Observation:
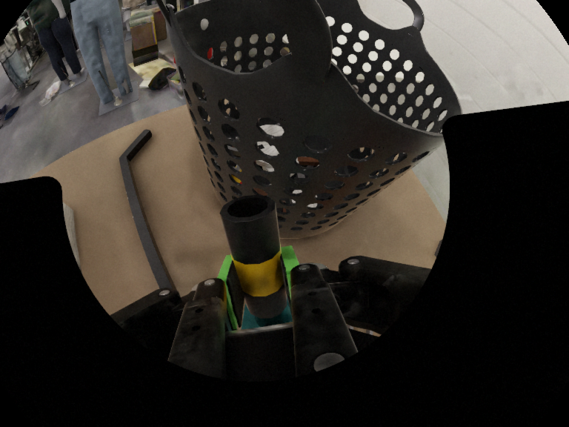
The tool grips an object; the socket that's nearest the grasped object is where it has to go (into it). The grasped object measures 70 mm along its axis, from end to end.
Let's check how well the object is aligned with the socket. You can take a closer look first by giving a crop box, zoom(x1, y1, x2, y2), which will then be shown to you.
zoom(130, 130, 380, 380)
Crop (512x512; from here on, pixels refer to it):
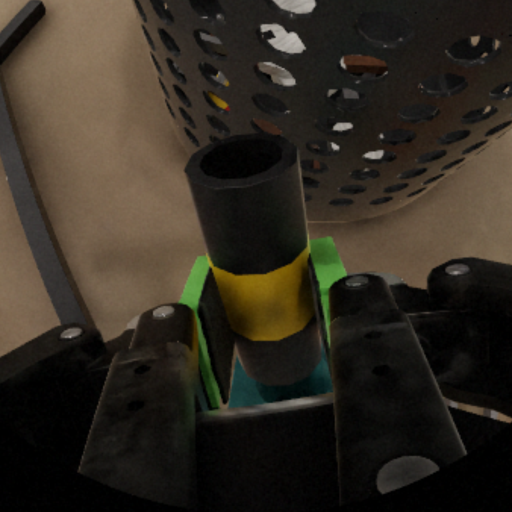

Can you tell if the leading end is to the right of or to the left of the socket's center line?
Left

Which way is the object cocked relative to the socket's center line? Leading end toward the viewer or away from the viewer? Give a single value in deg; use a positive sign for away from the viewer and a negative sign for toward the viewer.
0

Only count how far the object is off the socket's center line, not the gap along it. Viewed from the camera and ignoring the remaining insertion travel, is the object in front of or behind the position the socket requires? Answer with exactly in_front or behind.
in_front

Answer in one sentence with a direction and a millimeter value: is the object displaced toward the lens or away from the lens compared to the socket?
It is displaced 3 mm toward the lens.

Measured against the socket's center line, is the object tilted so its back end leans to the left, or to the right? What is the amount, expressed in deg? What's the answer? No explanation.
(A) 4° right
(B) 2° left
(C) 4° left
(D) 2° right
B
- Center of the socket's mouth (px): [293, 378]
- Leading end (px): [280, 352]
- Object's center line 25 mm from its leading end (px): [268, 298]
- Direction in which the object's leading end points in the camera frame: [0.08, 0.87, 0.49]
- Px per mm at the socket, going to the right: 2.8

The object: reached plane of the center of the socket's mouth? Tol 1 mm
No
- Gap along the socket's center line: 19 mm
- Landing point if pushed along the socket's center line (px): [286, 386]
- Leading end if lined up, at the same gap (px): [288, 344]
